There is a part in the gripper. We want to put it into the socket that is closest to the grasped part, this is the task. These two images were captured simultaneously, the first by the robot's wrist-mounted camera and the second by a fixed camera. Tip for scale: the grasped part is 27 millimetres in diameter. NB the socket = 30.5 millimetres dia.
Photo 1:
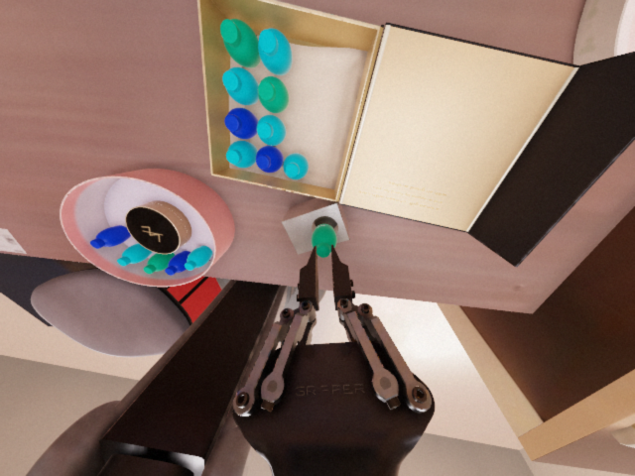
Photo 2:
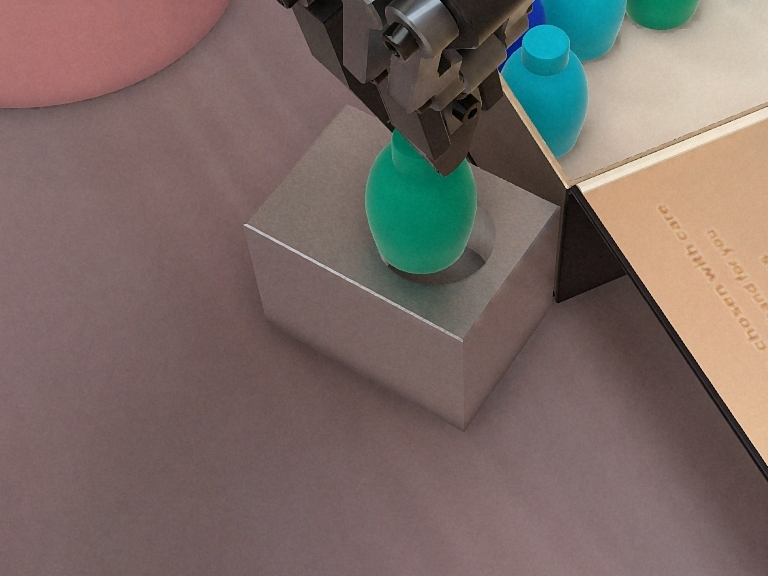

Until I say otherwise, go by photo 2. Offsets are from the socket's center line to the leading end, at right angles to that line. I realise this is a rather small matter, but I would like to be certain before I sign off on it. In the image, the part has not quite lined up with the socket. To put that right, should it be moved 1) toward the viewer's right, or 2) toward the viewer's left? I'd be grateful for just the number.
1
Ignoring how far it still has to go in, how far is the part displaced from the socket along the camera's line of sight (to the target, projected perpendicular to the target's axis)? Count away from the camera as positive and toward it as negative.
-2.1 mm
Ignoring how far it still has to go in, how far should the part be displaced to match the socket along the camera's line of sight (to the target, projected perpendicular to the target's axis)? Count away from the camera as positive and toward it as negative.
+2.1 mm
